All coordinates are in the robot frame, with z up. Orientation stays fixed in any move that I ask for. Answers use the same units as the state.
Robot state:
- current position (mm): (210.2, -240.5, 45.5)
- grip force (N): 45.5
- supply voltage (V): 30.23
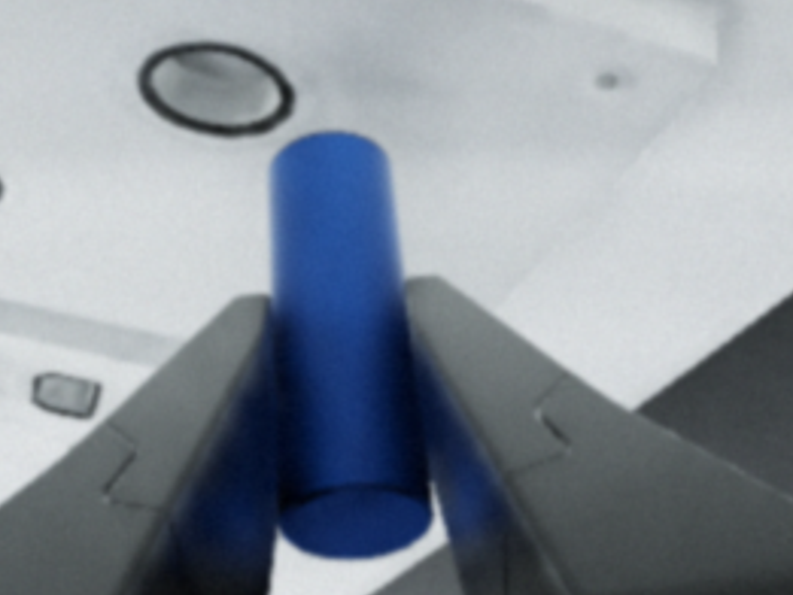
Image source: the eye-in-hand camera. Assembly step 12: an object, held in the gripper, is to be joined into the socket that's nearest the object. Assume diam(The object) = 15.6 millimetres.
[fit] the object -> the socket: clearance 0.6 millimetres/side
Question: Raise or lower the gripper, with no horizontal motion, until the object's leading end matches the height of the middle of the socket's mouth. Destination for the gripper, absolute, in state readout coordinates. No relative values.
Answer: (210.2, -240.5, 34.6)

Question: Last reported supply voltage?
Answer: 30.23 V
